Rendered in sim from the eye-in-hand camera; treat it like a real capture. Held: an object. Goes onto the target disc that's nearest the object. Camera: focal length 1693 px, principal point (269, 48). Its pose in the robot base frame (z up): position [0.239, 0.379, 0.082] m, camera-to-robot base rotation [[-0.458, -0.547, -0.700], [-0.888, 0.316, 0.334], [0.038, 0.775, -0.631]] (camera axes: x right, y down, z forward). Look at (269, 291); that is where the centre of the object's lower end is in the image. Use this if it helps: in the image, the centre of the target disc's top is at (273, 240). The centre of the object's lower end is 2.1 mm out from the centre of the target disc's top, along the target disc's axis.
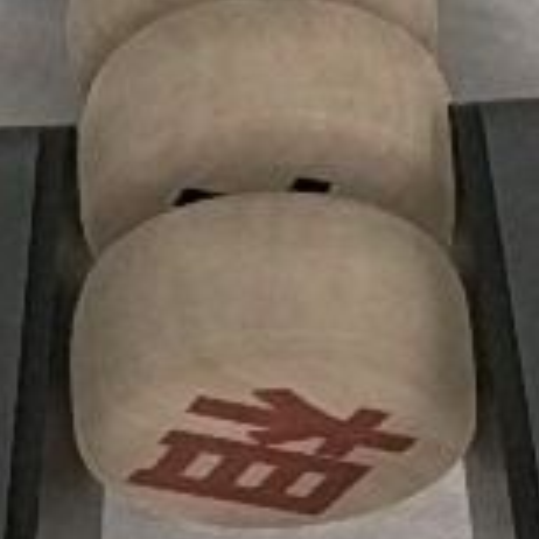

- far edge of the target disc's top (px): (277, 335)
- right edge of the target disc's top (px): (462, 231)
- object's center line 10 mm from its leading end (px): (276, 438)
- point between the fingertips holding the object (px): (271, 284)
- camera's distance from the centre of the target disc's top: 10.5 cm
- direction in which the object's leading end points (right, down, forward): [-0.04, -0.76, 0.64]
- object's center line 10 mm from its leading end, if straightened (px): (276, 440)

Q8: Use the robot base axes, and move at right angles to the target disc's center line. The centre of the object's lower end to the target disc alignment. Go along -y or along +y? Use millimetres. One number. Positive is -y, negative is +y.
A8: 1.4

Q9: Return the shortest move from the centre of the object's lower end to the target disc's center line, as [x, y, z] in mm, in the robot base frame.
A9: [2.1, -1.4, 0.0]

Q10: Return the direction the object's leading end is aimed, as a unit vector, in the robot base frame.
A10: [-0.02, 0.01, -1.00]

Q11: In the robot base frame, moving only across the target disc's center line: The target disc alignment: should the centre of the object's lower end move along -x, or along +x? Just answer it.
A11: +x

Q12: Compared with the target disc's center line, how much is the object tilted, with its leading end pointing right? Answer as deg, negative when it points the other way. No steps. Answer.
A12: 0.0

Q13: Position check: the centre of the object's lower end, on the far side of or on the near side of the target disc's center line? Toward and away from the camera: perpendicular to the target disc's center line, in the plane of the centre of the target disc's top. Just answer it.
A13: far side

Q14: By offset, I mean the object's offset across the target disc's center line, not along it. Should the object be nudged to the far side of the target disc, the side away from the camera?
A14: No

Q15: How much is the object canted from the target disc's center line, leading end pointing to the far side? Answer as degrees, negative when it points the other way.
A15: 1.0
